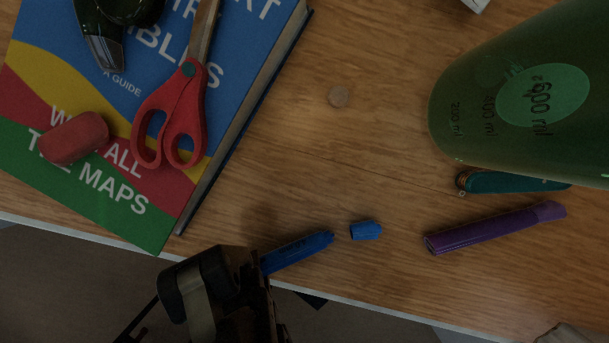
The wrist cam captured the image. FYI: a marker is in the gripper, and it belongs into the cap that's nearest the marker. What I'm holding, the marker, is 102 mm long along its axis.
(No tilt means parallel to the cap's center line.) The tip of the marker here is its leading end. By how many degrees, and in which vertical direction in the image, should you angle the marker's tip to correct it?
15° down
